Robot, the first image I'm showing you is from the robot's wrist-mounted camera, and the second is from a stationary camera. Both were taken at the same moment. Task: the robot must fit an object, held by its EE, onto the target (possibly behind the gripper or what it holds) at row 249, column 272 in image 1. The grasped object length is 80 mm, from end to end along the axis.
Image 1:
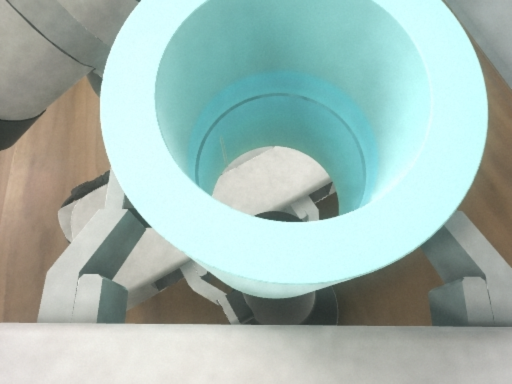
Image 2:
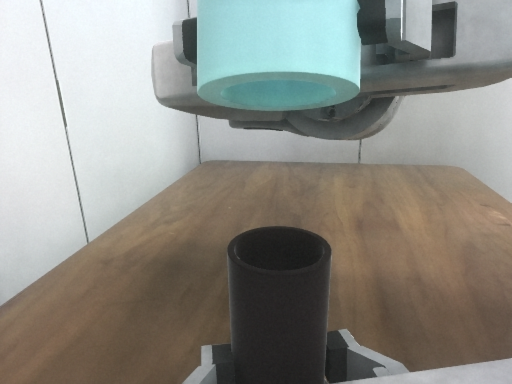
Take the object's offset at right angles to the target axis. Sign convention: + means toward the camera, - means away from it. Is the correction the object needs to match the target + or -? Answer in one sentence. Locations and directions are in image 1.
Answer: The correction is -.
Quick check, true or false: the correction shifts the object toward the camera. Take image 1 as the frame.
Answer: False
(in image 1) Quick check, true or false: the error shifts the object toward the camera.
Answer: True
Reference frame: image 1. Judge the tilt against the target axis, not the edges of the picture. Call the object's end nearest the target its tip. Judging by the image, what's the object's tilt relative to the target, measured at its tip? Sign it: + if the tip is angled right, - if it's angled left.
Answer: -3°
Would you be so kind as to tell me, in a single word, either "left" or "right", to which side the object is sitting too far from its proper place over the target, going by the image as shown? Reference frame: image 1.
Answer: right
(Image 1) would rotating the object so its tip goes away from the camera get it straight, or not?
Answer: no
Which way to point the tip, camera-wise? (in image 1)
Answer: Toward the camera.
